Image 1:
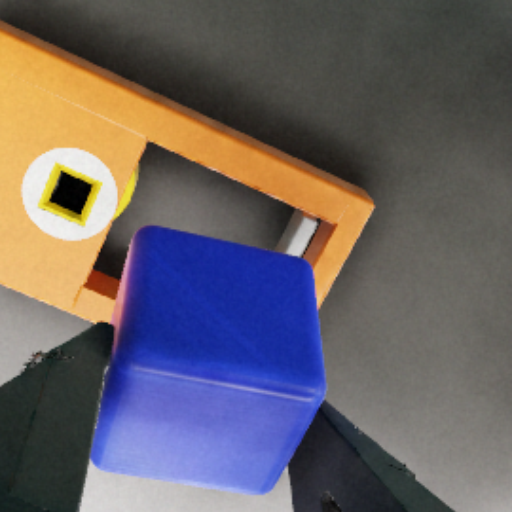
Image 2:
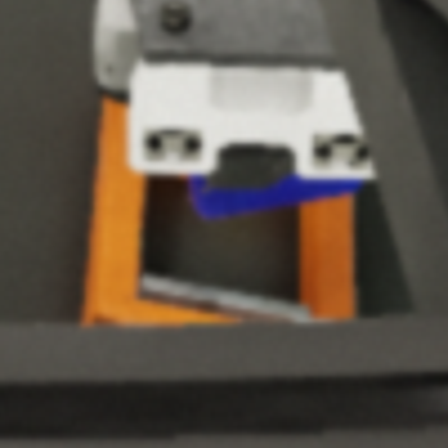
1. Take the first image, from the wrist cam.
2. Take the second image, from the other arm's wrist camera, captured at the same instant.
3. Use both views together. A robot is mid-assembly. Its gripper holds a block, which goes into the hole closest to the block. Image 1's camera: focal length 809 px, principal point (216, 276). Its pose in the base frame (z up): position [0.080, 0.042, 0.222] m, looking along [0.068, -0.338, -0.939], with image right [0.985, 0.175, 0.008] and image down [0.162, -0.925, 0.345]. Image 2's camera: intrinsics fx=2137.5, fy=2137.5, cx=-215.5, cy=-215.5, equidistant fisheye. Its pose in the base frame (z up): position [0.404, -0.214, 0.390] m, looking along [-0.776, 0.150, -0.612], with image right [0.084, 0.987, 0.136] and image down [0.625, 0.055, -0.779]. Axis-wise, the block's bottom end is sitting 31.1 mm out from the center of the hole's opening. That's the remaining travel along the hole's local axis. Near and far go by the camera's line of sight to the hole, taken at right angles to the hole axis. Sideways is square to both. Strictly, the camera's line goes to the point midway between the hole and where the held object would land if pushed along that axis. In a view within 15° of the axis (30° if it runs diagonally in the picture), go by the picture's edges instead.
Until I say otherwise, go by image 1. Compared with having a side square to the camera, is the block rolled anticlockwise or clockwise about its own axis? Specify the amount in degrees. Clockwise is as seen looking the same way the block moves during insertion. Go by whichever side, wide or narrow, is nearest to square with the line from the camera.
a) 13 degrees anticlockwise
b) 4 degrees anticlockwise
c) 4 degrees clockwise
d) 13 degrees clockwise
d
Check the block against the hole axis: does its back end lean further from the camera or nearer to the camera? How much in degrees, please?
Further, 22 degrees
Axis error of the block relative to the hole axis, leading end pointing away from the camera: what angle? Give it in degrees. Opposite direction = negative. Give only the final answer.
-22
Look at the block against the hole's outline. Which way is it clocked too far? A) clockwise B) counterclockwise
B
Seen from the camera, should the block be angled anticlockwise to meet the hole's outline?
No
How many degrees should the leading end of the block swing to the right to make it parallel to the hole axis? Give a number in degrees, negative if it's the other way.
-1
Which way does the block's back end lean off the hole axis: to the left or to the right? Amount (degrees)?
Left, 1 degree
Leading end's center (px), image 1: (206, 296)
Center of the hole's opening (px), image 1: (207, 255)
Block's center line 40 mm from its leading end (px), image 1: (202, 435)
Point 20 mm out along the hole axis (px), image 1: (207, 281)
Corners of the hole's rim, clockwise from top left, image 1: (146, 137), (336, 224), (263, 361), (82, 285)
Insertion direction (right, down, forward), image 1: [-0.01, -0.34, 0.94]
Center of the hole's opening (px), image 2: (231, 229)
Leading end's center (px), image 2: (269, 142)
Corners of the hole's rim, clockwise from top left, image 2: (147, 130), (317, 165), (318, 334), (135, 298)
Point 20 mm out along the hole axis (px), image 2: (254, 175)
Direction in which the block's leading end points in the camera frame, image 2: [0.24, 0.71, 0.66]
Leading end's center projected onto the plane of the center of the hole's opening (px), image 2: (232, 228)
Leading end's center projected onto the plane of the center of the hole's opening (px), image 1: (206, 253)
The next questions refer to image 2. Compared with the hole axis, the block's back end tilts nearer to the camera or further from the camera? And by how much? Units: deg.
Nearer, 14 degrees
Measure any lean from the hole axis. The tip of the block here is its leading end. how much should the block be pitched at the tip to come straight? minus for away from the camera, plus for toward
+14°
